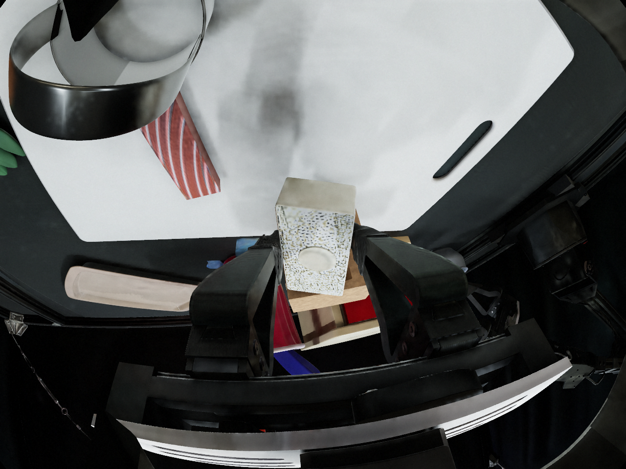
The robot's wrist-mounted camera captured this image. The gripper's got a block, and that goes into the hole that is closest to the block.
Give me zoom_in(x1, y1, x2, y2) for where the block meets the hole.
zoom_in(240, 170, 420, 350)
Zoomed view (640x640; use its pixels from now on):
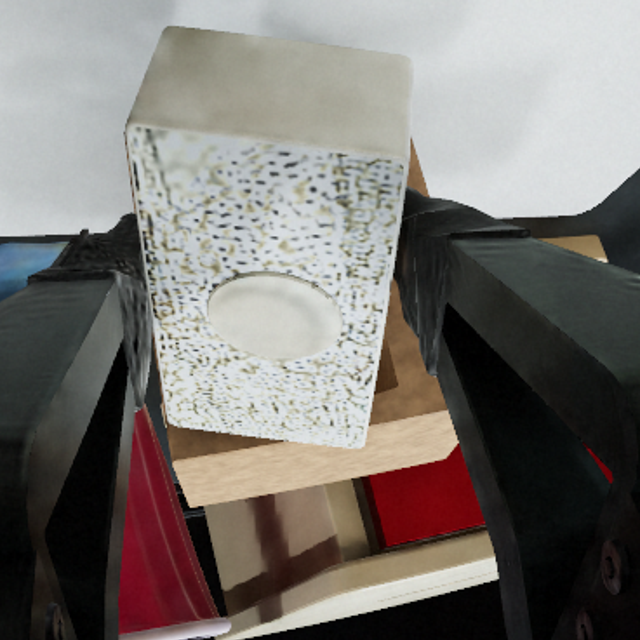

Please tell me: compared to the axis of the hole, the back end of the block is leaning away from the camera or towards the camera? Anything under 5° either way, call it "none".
Away

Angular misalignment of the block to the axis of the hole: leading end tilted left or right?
Right

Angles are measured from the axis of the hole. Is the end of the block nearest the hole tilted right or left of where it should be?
right

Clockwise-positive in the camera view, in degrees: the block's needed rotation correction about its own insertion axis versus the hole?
-19°

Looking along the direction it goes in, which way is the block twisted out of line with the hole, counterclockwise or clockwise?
It's twisted 19° clockwise out of line.

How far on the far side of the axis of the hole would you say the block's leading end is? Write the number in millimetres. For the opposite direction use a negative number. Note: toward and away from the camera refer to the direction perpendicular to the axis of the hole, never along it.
-12

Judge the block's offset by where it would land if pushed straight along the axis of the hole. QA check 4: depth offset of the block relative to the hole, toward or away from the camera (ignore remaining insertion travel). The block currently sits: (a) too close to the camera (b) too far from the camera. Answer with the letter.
a

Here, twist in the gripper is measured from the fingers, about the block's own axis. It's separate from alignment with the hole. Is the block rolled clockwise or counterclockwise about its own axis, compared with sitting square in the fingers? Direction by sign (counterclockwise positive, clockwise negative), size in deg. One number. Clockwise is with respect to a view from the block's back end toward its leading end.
-14

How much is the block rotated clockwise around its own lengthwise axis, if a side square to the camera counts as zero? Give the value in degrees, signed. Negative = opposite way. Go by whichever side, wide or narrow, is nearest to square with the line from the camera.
8

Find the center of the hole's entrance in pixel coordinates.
[298, 353]

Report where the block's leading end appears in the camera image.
[273, 390]

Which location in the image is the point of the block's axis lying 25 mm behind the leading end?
[274, 307]

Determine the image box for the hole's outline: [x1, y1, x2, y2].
[198, 286, 399, 424]

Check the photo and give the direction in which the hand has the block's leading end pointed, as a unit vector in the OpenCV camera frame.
[0.01, 0.68, 0.73]

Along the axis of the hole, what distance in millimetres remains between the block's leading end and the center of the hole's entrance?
11 mm

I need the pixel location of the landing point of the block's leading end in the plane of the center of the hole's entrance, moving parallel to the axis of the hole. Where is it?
[272, 406]
